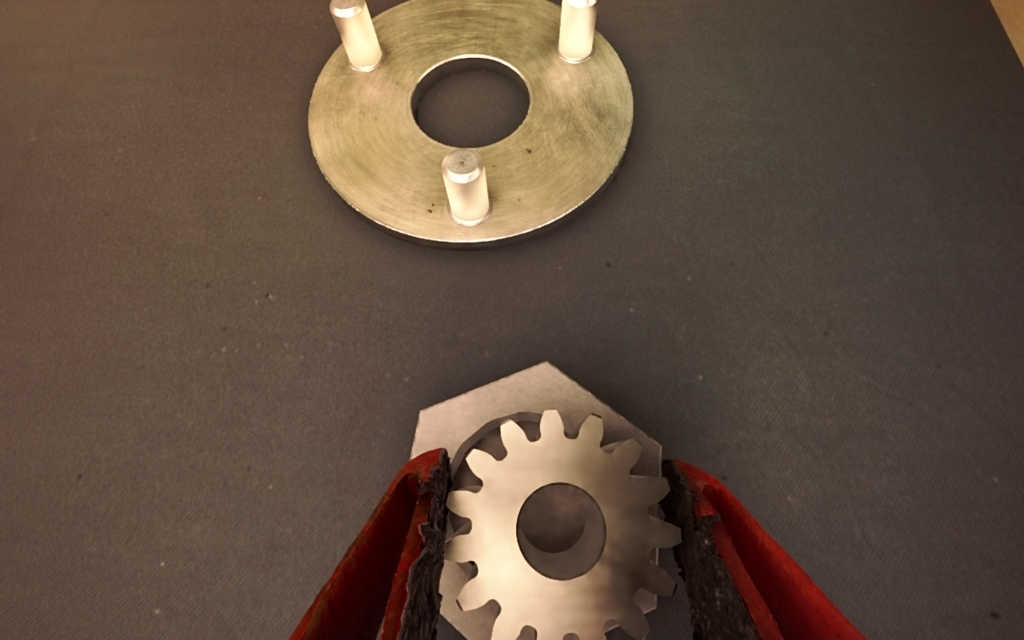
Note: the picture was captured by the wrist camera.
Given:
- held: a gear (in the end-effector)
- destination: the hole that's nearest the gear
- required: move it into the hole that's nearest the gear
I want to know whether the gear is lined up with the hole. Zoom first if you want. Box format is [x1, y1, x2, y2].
[370, 210, 800, 640]
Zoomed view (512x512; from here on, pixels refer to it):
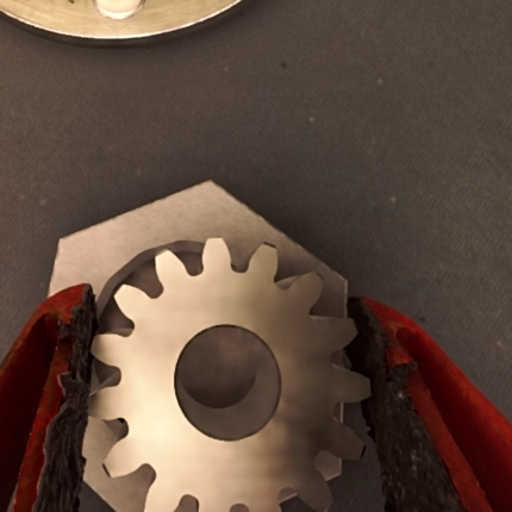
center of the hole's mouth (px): (190, 348)
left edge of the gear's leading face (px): (105, 364)
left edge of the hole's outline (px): (82, 348)
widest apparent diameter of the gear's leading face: 241 px
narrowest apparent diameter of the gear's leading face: 222 px
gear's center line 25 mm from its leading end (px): (227, 380)
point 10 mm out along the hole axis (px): (190, 348)
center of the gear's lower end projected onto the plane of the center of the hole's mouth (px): (214, 363)

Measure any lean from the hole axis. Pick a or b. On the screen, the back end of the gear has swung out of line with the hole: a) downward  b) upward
a

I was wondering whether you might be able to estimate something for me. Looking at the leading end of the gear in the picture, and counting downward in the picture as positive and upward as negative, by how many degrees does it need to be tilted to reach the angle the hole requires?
+3°

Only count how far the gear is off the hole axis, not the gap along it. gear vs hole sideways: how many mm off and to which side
4.9 mm, right

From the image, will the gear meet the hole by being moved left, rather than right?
Yes

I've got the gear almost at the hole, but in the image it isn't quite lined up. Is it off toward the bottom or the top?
bottom

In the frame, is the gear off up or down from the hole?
down
